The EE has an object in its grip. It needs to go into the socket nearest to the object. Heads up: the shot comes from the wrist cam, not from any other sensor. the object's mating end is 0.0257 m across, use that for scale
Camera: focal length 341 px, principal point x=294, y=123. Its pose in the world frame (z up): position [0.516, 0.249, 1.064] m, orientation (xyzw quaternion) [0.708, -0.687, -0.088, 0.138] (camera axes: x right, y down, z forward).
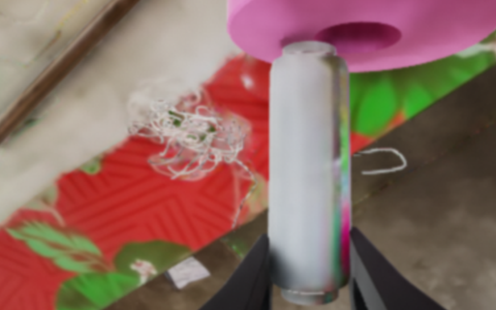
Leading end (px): x=309, y=50
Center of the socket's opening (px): x=356, y=39
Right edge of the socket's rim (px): x=401, y=38
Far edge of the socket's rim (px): x=353, y=53
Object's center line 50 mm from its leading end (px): x=309, y=204
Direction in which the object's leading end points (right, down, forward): [0.00, -0.99, 0.10]
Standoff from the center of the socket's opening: 2.3 mm
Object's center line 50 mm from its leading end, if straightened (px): x=308, y=204
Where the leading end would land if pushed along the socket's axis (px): x=309, y=43

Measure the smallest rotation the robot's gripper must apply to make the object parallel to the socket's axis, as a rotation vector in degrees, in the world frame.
[0, 0, 0]

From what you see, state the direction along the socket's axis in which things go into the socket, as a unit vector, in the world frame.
[0.91, 0.00, -0.42]

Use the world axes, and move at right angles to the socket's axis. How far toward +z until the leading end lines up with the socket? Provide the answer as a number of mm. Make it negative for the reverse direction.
+4.8

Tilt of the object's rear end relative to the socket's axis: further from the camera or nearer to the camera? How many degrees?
0°

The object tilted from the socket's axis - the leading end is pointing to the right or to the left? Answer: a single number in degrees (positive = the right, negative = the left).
0

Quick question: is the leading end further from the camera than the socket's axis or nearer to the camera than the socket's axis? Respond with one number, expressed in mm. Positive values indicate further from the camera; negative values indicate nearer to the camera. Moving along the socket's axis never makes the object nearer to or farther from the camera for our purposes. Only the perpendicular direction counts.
+2.5

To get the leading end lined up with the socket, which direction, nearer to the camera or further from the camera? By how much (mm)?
Nearer, 2.5 mm

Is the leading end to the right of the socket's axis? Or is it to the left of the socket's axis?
Left
